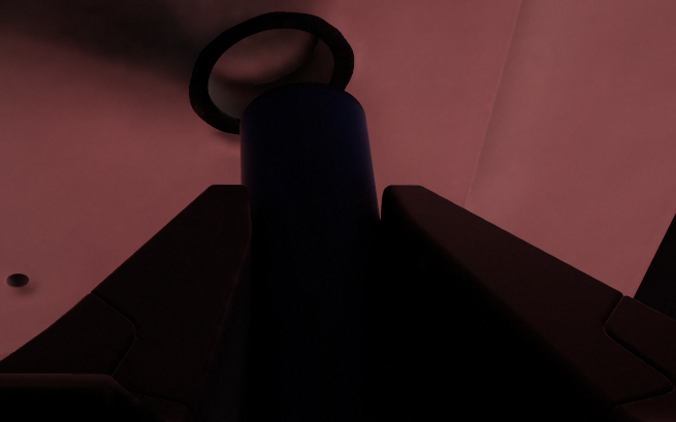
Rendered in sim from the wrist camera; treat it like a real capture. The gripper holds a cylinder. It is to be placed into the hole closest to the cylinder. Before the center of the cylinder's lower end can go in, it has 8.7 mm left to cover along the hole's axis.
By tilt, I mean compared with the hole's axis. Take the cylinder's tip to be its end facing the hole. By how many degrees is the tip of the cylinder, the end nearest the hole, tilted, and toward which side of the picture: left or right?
11° to the right

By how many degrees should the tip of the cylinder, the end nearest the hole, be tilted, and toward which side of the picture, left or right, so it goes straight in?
11° to the left

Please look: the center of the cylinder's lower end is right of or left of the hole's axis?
Right
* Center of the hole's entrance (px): (272,78)
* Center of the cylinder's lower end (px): (302,122)
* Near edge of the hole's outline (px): (256,32)
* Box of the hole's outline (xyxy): [207, 28, 335, 124]
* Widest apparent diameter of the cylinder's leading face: 126 px
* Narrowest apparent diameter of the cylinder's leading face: 83 px
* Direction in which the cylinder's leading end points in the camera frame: [0.01, -0.73, 0.69]
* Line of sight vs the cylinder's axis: 49 degrees
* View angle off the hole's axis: 45 degrees
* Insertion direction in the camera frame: [-0.17, -0.68, 0.72]
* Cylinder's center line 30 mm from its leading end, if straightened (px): (371,325)
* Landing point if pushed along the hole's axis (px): (286,76)
